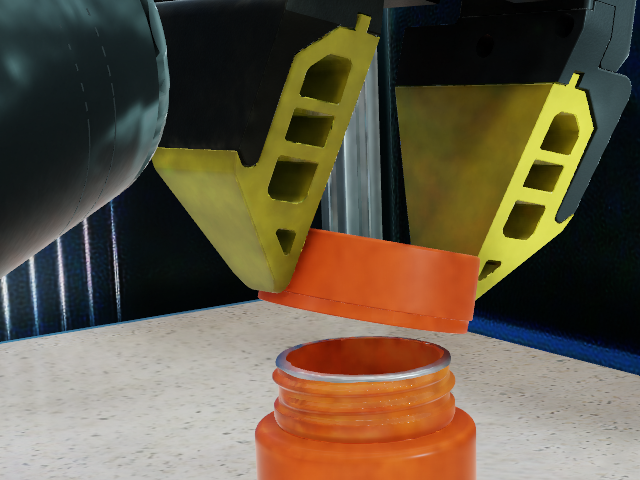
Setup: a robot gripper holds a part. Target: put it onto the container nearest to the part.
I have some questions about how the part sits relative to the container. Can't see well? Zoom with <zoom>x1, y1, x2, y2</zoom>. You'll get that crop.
<zoom>240, 170, 520, 450</zoom>
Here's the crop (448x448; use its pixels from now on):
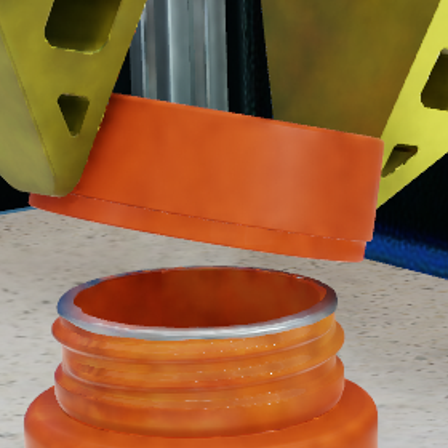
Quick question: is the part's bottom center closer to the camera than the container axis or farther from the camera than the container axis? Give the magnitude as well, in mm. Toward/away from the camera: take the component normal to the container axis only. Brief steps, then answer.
Bottom at x=195, y=232, container at x=196, y=296
Gap along the axis ≈ 8.9 mm
Pushed straight on, it lands at x=196, y=291
Its miss has a component of 4.9 px farther from the camera
Scale that way ≈ 1.61 px/mm
Offset = 4.9 / 1.61 = 3.0 mm
So: farther, 3.0 mm
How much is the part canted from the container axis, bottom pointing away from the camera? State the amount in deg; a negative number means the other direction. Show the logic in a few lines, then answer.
If it were straight, the part would be seen about 78° from end-on
It's seen about 87° from end-on
Its rear end leans 87 - 78 = 9° farther from the camera, so its bottom points closer to the camera
So: -9
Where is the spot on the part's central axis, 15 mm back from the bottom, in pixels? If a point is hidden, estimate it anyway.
x=212, y=132
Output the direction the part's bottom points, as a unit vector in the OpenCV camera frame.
[-0.17, 0.99, 0.00]
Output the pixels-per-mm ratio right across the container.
6.8
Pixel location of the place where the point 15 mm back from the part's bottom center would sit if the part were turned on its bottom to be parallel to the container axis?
x=192, y=132
